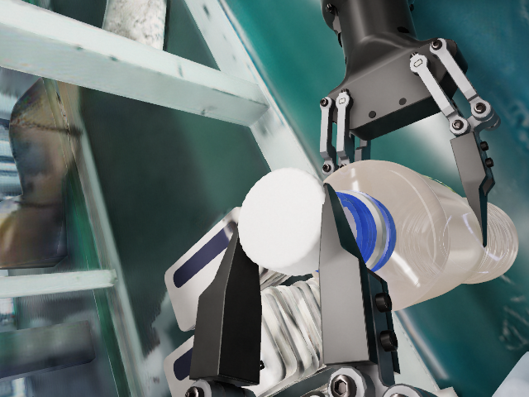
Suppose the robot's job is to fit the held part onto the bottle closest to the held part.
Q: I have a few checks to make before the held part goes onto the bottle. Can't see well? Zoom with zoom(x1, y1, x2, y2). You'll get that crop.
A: zoom(220, 130, 410, 320)
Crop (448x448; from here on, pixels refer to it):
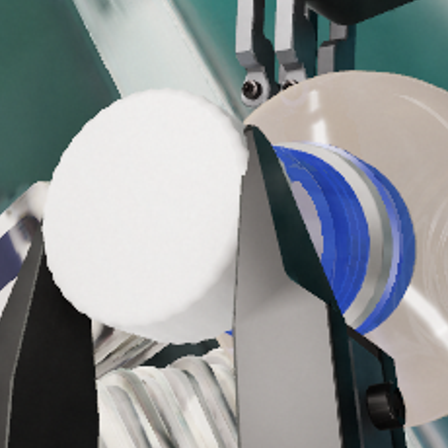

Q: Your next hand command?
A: Tilt the held part's tail end 13° down in the image and 3° away from the camera, pivoting on its leading end. Shift the held part 2 mm down in the image and 7 mm toward the camera. Then push it straight on.
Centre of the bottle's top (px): (246, 242)
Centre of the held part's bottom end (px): (188, 228)
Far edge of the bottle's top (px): (169, 238)
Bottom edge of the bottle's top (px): (242, 339)
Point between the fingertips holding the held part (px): (157, 164)
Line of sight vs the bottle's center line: 32°
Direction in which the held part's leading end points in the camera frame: [0.58, 0.31, 0.76]
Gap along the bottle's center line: 6 mm
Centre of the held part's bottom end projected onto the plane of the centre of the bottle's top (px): (209, 229)
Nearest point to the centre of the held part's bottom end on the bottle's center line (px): (226, 241)
